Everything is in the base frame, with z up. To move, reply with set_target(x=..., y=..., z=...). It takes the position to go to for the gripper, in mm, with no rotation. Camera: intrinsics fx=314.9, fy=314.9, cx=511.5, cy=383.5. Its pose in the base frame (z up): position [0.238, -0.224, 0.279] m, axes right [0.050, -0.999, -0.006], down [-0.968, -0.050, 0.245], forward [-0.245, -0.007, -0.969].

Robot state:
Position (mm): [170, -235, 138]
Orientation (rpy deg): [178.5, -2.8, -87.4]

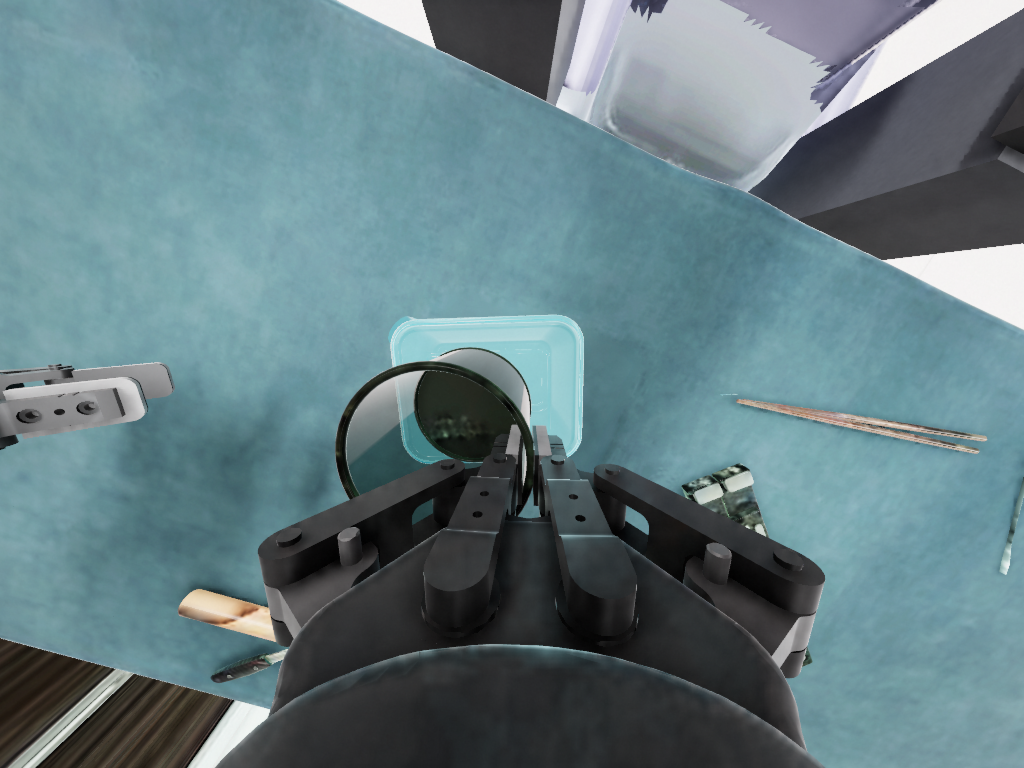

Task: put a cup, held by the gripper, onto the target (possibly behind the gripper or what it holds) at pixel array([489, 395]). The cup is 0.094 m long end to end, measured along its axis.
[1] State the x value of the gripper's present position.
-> 170

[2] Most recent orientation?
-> [178.5, -2.8, -87.4]

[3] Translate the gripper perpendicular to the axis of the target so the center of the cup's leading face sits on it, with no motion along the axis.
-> set_target(x=175, y=-246, z=138)
